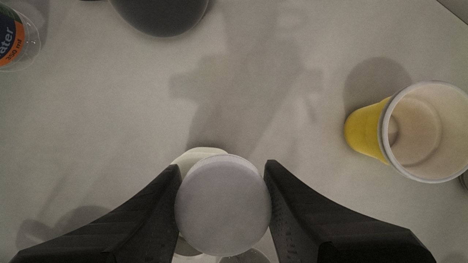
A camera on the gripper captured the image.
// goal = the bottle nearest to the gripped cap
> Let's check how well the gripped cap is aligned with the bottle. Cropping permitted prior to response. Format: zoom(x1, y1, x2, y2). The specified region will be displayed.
zoom(160, 3, 420, 263)
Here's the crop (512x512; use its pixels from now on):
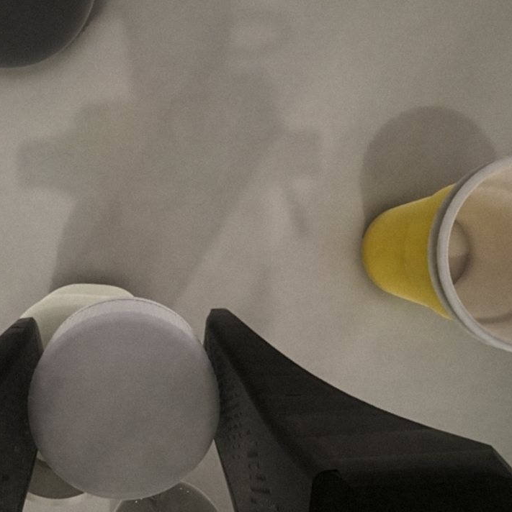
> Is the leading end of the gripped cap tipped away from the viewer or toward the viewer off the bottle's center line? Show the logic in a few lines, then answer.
If it were straight, the gripped cap would be seen about 15° from end-on
It's seen about 18° from end-on
Its back end leans 18 - 15 = 3° away from the viewer, so its leading end points toward the viewer
=> toward
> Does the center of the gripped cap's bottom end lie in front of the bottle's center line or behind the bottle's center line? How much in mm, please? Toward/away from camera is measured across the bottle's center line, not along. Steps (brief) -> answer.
Leading end at [125, 380], bottle at [58, 436]
Gap along the axis ≈ 4.1 mm
Pushed straight on, it lands at [125, 375]
Its miss has a component of 70.9 px toward the viewer
Scale that way ≈ 4.21 px/mm
Offset = 70.9 / 4.21 = 16.8 mm
=> 16.8 mm in front
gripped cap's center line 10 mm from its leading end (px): [124, 395]
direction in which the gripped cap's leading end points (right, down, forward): [-0.03, -0.07, 1.00]
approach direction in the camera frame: [-0.05, -0.01, 1.00]
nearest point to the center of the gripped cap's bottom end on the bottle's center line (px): [56, 443]
